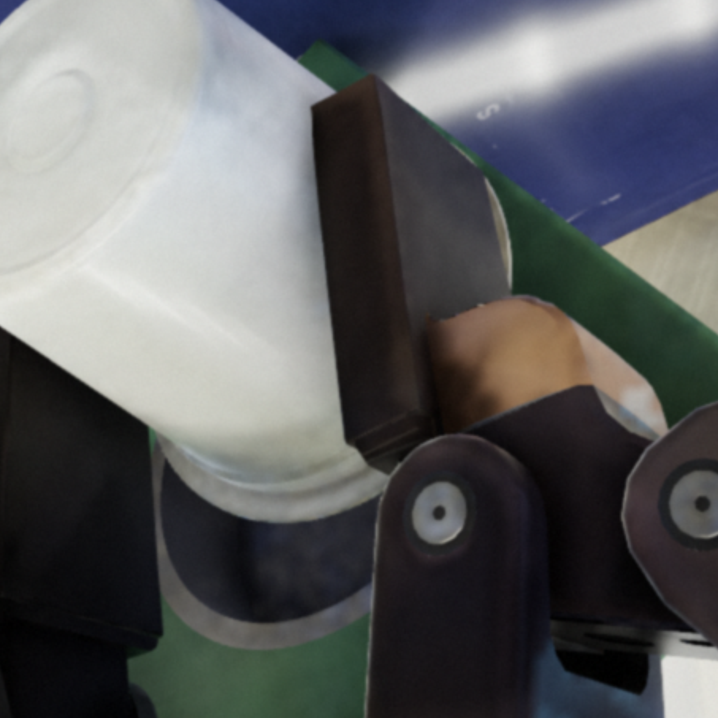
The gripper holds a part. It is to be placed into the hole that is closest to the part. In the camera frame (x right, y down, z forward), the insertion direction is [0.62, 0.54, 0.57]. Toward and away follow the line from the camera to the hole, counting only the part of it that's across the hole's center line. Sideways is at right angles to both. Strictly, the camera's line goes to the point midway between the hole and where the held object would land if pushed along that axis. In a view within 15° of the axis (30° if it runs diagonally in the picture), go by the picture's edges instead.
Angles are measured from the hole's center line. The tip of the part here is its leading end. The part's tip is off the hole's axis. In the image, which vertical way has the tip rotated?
Up

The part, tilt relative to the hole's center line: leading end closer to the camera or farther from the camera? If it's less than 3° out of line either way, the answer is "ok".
farther

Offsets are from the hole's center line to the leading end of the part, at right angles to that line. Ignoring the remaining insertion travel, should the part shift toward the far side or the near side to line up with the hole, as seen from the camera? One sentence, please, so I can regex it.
It should shift toward the far side.
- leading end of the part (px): (316, 310)
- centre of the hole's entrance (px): (311, 421)
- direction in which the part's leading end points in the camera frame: [0.56, 0.45, 0.70]
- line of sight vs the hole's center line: 49.3°
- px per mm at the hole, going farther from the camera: 5.2
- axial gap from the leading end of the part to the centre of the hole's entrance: 13.4 mm
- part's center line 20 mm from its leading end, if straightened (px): (202, 219)
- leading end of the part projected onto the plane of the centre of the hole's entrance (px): (383, 364)
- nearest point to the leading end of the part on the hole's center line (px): (242, 370)
